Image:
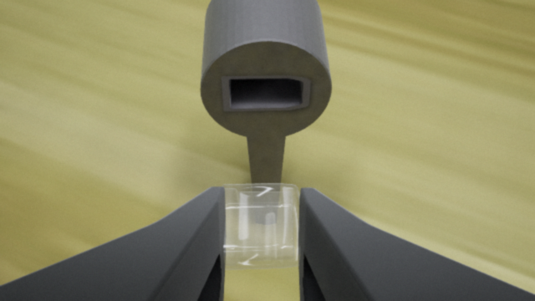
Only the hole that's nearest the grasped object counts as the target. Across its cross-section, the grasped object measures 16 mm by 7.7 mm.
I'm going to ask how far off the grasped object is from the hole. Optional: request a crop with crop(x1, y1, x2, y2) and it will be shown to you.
crop(140, 20, 400, 280)
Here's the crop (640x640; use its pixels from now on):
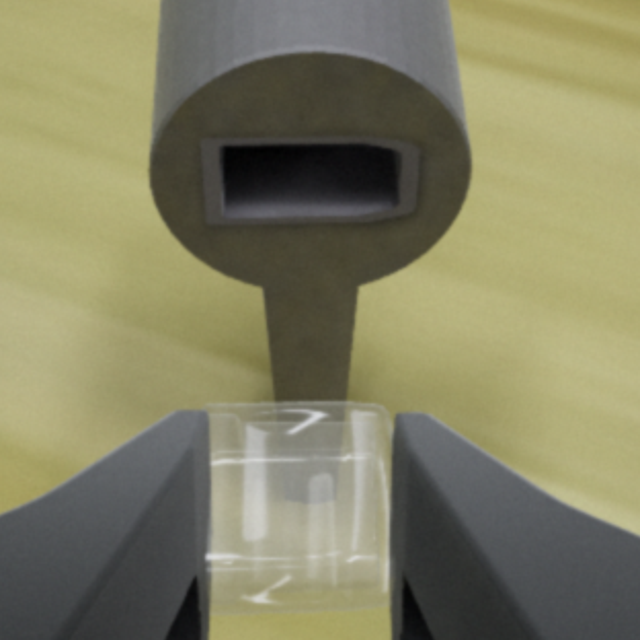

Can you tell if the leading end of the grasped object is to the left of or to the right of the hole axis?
left

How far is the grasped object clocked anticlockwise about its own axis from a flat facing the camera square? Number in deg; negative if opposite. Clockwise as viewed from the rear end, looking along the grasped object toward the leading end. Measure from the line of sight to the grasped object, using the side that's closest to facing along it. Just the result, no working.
2

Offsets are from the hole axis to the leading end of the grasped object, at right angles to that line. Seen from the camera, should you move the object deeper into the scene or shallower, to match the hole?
Deeper

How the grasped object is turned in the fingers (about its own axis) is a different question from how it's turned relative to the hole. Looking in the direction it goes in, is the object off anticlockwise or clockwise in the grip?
anticlockwise

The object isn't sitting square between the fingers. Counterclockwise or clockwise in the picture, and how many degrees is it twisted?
Counterclockwise, 2°

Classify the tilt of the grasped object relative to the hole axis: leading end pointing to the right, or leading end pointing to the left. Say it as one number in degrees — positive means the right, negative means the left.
1

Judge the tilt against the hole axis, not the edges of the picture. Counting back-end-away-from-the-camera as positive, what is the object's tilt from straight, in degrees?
6 degrees

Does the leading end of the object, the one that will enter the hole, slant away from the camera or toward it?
toward
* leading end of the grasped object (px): (297, 420)
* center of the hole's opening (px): (310, 181)
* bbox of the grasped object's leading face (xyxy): [203, 393, 388, 447]
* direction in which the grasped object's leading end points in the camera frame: [-0.01, -0.79, 0.61]
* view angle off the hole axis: 41°
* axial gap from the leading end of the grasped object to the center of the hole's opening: 31.2 mm
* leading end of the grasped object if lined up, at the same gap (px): (320, 424)
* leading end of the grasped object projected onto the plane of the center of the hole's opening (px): (291, 176)
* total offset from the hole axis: 2.1 mm
